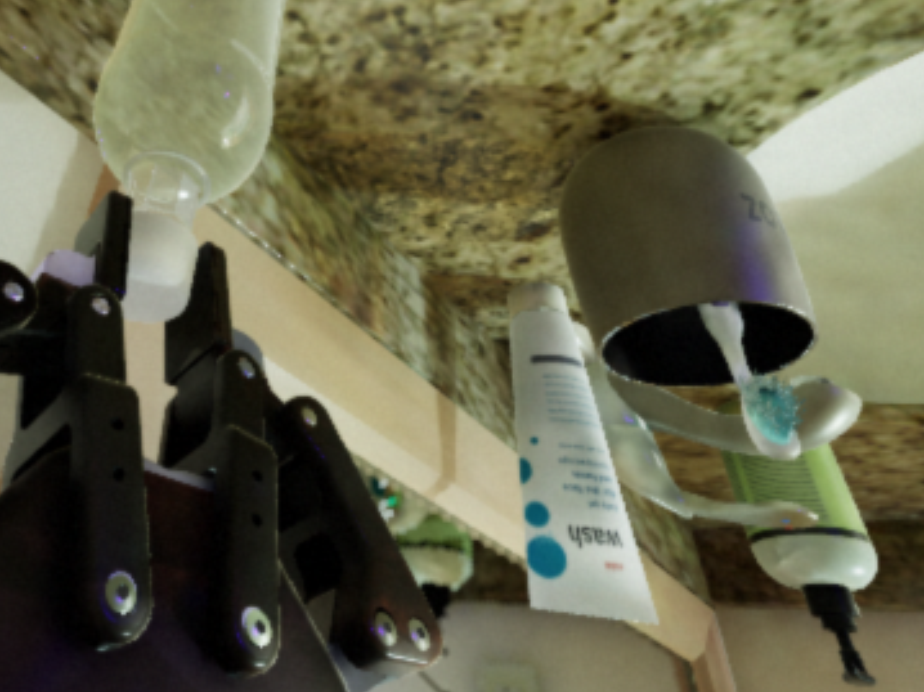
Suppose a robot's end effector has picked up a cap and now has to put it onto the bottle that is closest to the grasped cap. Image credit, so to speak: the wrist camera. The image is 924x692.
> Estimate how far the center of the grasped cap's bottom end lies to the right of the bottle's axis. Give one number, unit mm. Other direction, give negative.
-0.5
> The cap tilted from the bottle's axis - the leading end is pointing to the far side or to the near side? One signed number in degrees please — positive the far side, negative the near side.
1
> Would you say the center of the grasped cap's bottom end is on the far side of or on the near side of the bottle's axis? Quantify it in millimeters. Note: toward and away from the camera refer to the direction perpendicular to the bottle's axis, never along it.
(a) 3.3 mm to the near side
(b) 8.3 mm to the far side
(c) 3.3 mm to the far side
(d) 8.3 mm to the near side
a
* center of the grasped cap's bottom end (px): (149, 242)
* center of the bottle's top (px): (155, 228)
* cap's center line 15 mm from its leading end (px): (139, 286)
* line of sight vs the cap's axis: 54°
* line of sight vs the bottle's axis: 54°
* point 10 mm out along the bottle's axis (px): (148, 255)
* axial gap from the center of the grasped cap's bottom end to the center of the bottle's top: 7.6 mm
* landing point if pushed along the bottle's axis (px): (154, 221)
